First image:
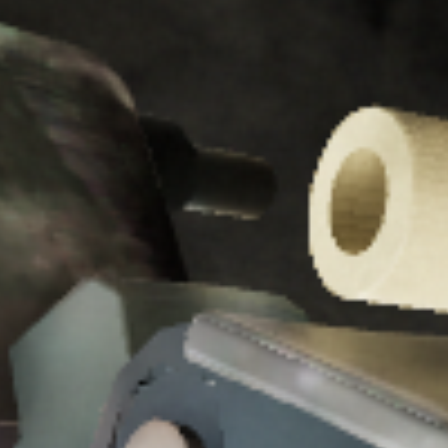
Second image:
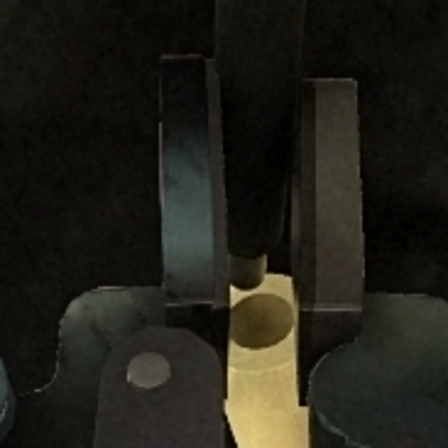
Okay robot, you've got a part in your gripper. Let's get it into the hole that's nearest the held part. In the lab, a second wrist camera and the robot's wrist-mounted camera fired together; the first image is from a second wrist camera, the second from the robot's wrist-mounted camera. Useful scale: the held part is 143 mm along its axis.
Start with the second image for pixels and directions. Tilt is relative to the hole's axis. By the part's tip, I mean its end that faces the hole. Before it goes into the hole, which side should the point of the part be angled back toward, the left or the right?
It should be angled back toward the right.
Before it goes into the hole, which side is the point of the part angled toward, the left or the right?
It's angled toward the left.
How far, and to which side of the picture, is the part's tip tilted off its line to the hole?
9.2° to the left
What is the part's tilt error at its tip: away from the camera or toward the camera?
The tip is off by 14.4° away from the camera.
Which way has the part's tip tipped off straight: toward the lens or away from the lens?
Away from the lens, by 14.4°.
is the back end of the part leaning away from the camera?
no
